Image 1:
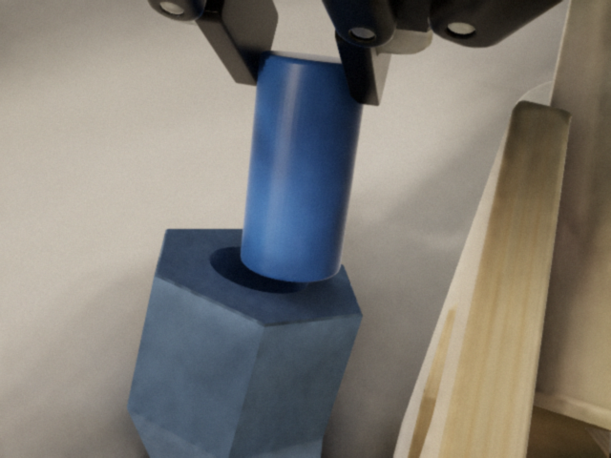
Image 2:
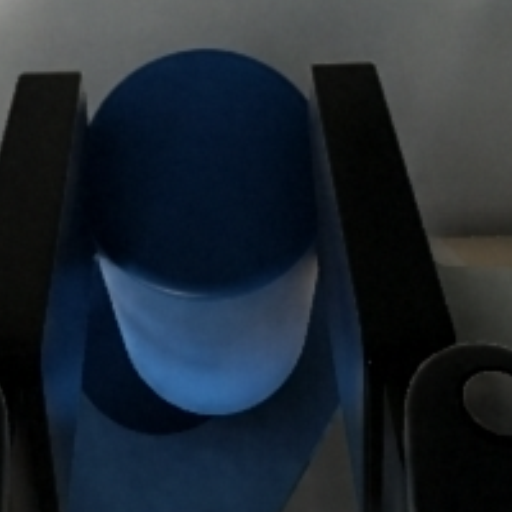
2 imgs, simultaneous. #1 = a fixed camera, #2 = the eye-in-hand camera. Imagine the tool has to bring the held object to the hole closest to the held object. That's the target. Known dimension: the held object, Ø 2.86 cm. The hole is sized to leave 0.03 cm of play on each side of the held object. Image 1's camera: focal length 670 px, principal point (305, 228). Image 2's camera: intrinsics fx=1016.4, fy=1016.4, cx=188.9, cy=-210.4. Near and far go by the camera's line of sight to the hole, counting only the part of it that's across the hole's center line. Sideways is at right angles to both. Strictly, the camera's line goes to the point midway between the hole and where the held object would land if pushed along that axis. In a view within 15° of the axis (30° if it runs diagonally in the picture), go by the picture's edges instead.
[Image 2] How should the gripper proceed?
Swing the held object's back end 7.5° right and 3.7° away from the camera, pivoting on its leading end. Move the held object 6.9 mm left and 4.1 mm toward the camera. Then guide it straight in.
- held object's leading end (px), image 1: (290, 263)
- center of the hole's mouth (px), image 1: (259, 268)
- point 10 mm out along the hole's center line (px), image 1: (268, 237)
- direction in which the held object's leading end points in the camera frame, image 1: [-0.12, 0.94, 0.31]
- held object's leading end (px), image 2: (214, 309)
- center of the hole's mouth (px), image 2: (160, 325)
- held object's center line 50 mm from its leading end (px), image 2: (206, 186)
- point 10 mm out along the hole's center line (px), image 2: (165, 305)
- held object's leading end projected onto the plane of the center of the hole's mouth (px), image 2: (210, 317)
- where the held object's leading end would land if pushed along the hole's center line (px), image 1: (286, 276)
